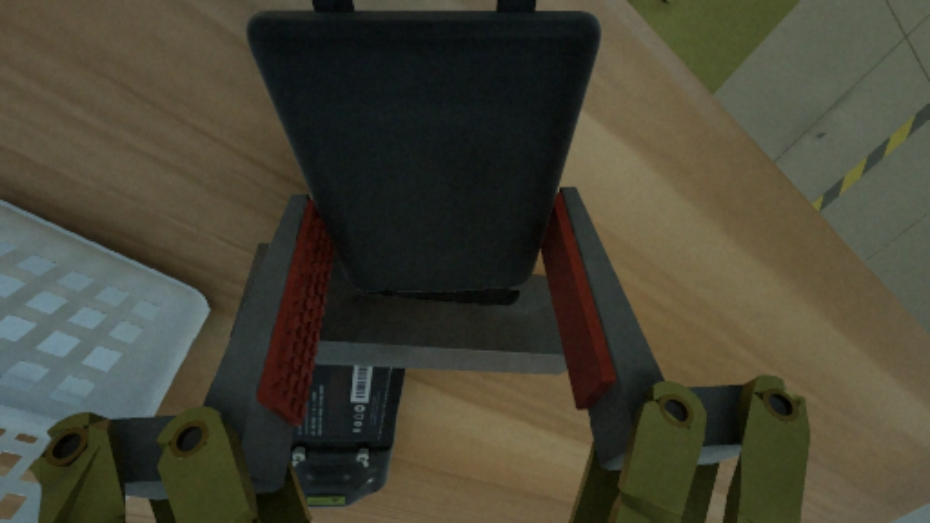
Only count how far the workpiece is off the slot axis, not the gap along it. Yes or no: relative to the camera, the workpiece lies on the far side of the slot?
No
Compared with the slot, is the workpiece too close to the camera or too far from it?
Too close
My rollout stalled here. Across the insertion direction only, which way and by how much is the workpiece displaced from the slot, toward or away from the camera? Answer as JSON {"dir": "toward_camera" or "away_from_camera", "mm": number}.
{"dir": "toward_camera", "mm": 3.6}
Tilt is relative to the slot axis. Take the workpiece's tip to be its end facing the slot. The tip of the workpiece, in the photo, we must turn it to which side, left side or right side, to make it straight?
left
